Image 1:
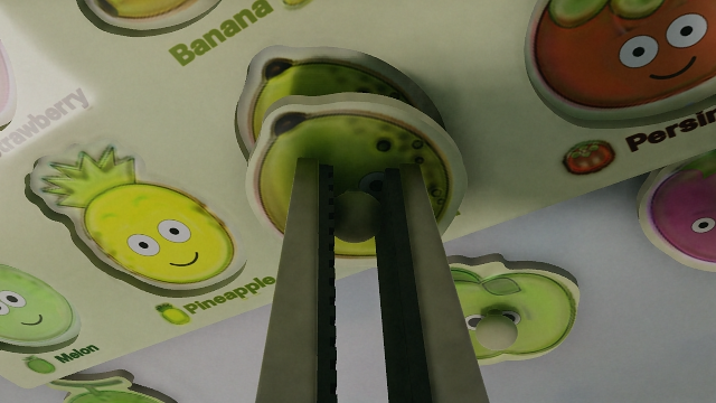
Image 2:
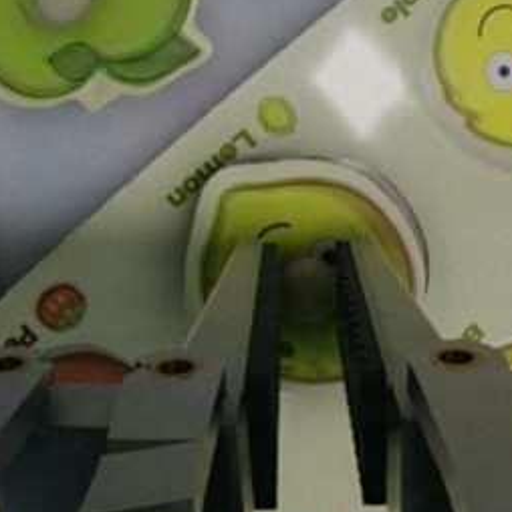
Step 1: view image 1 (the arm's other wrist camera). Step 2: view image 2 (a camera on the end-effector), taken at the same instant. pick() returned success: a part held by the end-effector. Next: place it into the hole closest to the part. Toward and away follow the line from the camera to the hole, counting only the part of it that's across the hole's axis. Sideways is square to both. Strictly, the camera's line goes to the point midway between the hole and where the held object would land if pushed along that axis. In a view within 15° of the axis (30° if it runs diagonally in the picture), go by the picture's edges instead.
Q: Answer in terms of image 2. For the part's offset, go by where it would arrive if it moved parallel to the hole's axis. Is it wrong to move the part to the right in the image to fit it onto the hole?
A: No
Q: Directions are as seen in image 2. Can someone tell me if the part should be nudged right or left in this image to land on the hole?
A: It should be nudged right.
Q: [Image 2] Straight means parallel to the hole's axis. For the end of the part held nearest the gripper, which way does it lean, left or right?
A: left
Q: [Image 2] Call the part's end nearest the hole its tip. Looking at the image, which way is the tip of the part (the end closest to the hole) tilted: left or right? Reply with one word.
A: right
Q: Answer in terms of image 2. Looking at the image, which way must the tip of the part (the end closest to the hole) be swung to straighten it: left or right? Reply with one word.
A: left
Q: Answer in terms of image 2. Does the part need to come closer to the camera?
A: No.
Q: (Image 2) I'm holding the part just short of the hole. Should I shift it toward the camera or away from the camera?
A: I should shift it away from the camera.
